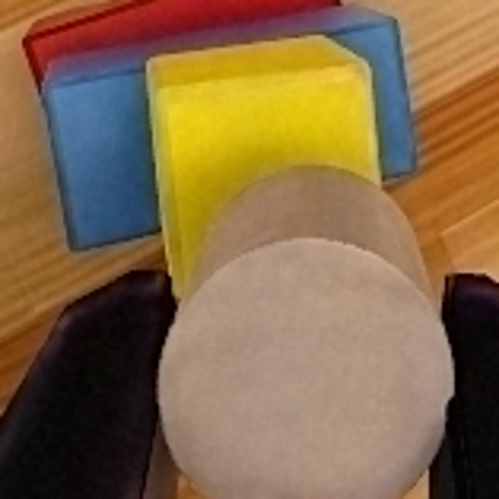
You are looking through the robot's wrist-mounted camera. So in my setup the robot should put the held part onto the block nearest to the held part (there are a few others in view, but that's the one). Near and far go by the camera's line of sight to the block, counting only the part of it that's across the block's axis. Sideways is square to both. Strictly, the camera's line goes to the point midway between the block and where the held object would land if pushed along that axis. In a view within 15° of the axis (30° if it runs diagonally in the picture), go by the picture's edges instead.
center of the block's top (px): (275, 179)
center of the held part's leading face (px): (310, 274)
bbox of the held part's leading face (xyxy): [198, 162, 420, 386]
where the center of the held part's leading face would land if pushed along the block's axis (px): (294, 245)
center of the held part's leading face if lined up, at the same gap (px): (290, 203)
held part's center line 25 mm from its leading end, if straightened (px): (361, 367)

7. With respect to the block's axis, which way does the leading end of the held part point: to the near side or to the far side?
far side

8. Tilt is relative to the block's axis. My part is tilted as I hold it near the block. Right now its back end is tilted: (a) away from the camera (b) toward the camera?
b

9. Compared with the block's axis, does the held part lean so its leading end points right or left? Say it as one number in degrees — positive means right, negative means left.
10

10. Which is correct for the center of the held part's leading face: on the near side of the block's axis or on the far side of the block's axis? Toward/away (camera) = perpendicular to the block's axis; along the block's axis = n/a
far side

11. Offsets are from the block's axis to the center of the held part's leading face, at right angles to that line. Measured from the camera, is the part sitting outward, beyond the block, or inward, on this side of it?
Outward
